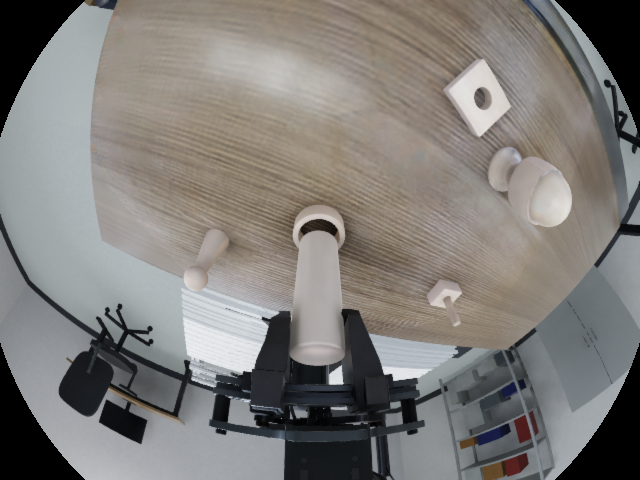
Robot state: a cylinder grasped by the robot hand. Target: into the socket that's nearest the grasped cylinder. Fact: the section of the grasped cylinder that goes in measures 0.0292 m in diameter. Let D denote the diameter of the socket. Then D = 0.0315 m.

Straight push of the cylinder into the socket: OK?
No. Swing the cylinder's rear end 2° toward the viewer, pivoting on its leading end. Shift the cylinder 0.0056 m toward the viewer. Then slide it straight in.
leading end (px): (318, 245)
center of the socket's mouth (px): (318, 236)
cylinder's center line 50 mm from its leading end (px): (317, 297)
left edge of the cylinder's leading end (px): (299, 245)
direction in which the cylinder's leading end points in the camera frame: [0.00, -0.62, 0.79]
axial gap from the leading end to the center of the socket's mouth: 0.0037 m
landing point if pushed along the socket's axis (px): (318, 242)
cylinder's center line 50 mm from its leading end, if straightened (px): (317, 295)
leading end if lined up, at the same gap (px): (318, 239)
